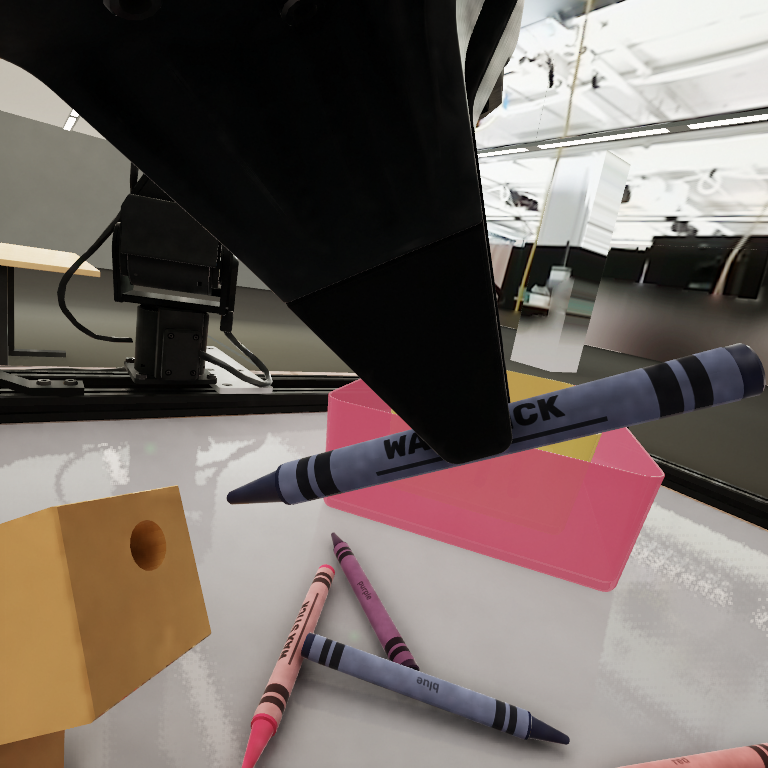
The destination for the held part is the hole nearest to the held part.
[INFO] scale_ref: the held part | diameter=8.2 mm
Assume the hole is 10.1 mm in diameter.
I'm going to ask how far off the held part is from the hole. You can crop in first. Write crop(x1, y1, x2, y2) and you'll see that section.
crop(60, 370, 340, 650)
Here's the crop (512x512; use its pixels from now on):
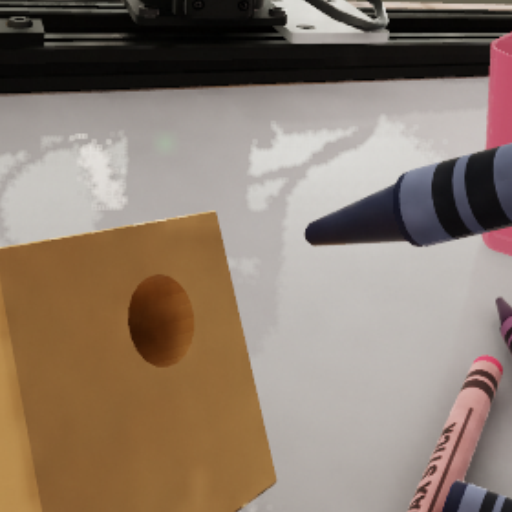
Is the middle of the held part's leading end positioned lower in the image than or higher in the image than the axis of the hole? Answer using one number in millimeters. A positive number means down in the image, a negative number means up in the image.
-4.2
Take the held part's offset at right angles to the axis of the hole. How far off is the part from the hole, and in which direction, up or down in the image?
4.2 mm up
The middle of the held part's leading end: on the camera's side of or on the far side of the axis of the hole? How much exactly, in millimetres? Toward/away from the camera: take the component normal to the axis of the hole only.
1.6 mm to the far side
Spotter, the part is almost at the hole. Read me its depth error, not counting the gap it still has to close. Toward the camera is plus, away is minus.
-1.6 mm
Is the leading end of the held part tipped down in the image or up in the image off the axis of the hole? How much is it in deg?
3° up
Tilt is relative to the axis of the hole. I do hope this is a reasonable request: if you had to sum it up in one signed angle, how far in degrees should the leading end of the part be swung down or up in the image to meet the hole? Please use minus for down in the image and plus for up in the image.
-3°
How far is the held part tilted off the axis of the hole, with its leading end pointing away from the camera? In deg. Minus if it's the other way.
+7
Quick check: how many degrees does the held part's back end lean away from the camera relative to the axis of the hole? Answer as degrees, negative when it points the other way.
-7
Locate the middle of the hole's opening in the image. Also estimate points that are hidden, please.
[162, 319]
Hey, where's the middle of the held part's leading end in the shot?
[309, 235]
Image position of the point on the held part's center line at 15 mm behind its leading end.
[425, 206]
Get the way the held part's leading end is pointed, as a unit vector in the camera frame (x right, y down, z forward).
[-0.92, 0.28, 0.29]
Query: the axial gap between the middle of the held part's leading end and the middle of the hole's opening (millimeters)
19.0
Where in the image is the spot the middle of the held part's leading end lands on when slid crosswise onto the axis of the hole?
[311, 274]
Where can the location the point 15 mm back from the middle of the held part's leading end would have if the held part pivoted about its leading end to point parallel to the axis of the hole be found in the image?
[431, 196]
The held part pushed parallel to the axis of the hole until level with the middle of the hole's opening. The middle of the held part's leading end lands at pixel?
[164, 280]
